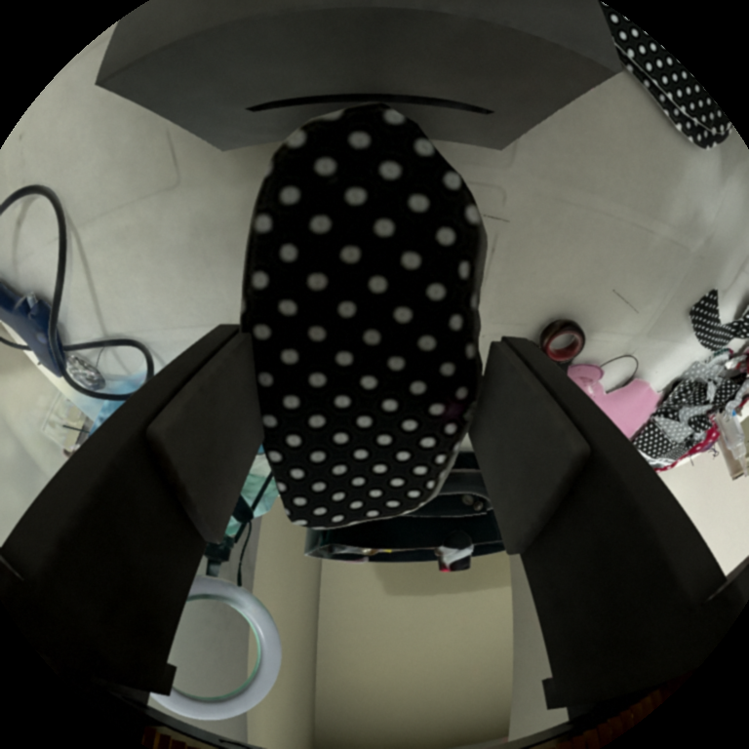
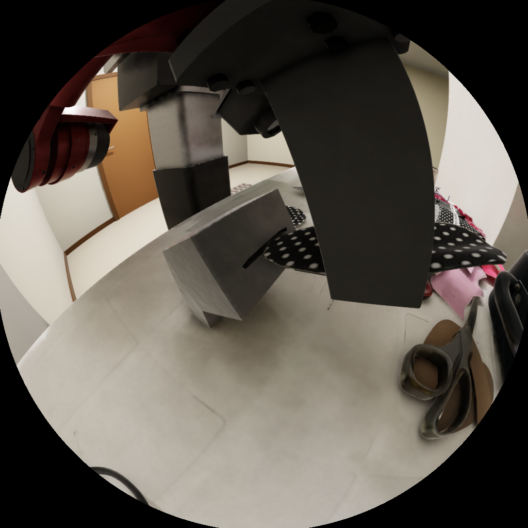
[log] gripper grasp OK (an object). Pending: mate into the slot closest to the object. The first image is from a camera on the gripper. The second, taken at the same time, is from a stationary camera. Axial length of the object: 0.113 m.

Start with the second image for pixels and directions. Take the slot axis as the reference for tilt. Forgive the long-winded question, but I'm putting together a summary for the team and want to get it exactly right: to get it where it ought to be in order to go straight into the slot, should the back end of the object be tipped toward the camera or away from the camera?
Toward

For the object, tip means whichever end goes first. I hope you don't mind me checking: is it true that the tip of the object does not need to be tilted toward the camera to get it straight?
Yes

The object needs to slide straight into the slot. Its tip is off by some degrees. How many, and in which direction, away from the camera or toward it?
2 degrees, toward the camera.

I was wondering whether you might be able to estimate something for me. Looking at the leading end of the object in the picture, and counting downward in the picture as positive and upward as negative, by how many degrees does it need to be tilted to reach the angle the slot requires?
+6°

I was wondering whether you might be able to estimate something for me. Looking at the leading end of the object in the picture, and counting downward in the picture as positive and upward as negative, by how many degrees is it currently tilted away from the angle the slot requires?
-6°

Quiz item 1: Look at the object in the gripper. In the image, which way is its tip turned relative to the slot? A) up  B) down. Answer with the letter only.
A
